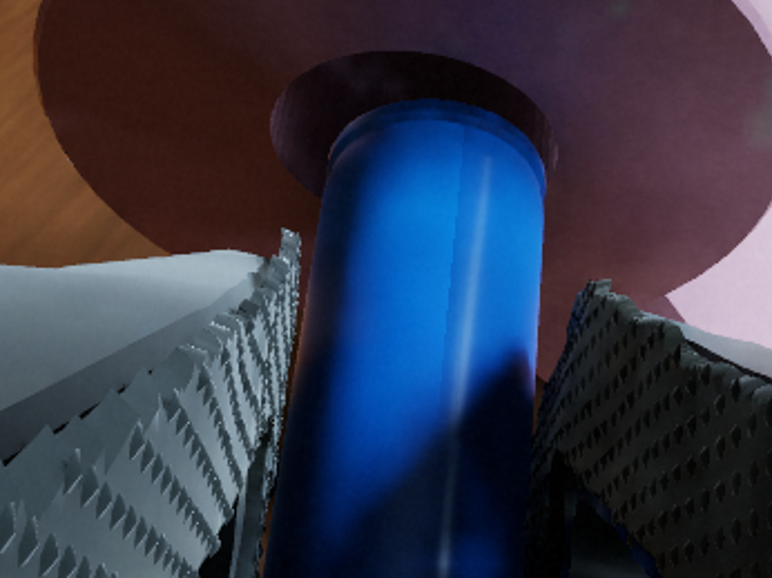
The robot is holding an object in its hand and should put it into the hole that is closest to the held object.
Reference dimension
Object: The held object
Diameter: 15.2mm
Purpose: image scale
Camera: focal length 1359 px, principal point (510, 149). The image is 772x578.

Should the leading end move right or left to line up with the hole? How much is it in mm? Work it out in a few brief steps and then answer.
Leading end at (436, 174), hole at (413, 147)
Gap along the axis ≈ 1.5 mm
Pushed straight in, it lands at (439, 157)
Its miss has a component of 26.5 px right
Scale that way ≈ 14.34 px/mm
Offset = 26.5 / 14.34 = 1.8 mm
So: Left, 1.8 mm
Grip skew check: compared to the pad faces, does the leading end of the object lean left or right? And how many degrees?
Right, 1°
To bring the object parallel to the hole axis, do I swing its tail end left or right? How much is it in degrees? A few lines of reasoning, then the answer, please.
Leading end at (436, 174)
20 mm back along its center line: (410, 425)
If it were straight, that would be at (402, 438)
The difference has a component of 6.1 px right
At about 16.69 px/mm, that's 6.1 / 16.69 = 0.4 mm
Its tail end leans asin(0.4 / 20) = 1° that way, so its leading end points left
So: Left, 1°
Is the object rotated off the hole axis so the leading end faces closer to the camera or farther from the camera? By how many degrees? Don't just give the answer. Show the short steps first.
If it were straight, the object would be seen about 54° from end-on
It's seen about 49° from end-on
Its tail end leans 54 - 49 = 5° closer to the camera, so its leading end points farther from the camera
So: Farther, 5°
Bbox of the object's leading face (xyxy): [327, 97, 545, 242]
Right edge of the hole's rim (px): (555, 166)
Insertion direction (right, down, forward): [0.07, -0.79, 0.61]
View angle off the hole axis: 53°
